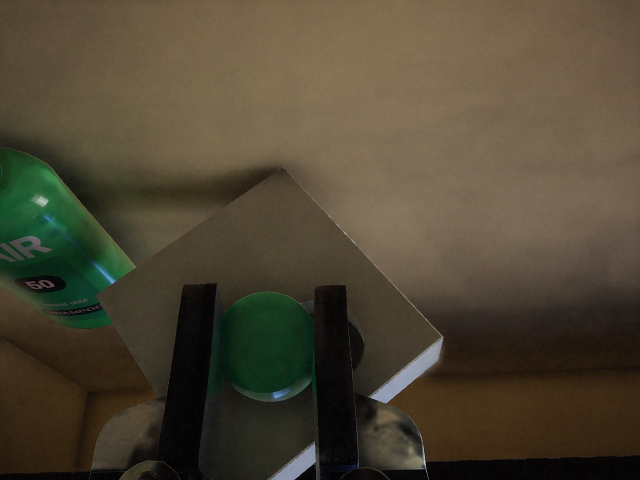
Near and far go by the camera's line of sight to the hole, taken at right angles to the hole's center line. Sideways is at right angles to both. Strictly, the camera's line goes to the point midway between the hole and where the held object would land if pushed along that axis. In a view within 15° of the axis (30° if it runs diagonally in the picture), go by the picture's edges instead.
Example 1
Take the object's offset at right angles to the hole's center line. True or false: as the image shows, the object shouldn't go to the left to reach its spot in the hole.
True
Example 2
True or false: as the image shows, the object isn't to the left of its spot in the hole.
False
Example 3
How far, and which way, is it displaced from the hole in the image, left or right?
11.0 mm left
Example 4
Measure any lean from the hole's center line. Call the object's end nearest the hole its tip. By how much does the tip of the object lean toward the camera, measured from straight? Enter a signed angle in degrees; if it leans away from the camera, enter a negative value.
-8.5°
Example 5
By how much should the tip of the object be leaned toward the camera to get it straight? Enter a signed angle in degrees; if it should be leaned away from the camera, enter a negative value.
8.5°
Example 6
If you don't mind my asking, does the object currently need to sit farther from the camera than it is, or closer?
farther
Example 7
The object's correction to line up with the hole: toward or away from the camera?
Away
